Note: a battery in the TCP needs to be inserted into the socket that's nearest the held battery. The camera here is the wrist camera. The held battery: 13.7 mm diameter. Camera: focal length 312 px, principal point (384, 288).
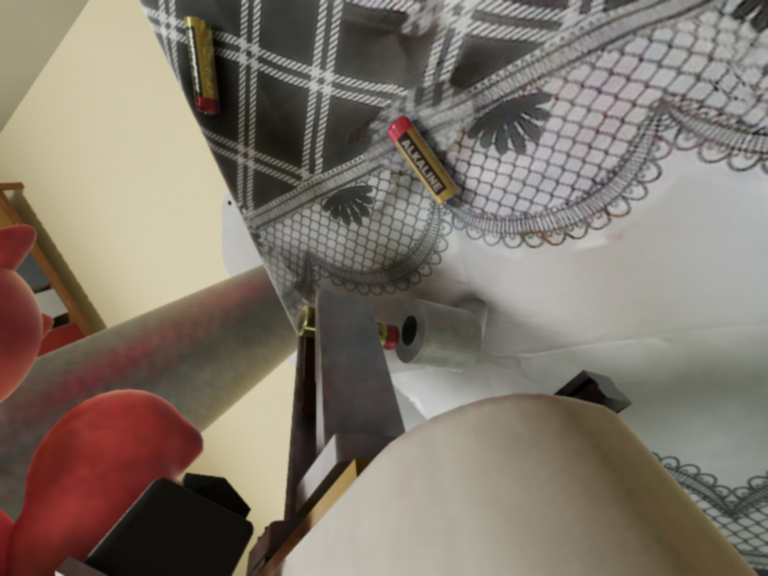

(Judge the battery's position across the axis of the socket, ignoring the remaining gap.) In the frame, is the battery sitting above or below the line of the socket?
Below

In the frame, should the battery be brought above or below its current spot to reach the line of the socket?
Above

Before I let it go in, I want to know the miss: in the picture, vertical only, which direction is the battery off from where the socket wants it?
Down

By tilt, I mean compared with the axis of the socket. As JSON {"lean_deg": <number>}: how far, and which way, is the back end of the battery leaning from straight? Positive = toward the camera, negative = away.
{"lean_deg": 5}

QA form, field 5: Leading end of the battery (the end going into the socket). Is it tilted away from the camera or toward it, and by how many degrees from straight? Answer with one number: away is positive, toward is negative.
5°
